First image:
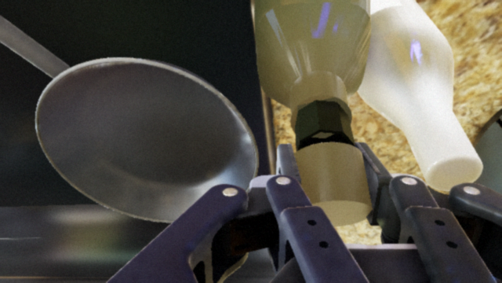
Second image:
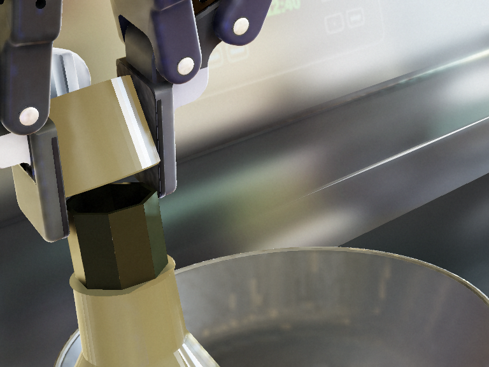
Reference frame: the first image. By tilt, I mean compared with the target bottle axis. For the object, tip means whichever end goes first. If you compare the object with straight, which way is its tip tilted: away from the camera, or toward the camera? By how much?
Toward the camera, 17.7 degrees

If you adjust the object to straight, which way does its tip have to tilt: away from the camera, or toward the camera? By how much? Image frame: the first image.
Away from the camera, 17.7 degrees

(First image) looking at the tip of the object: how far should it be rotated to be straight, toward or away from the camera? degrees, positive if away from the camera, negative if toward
+17.7°
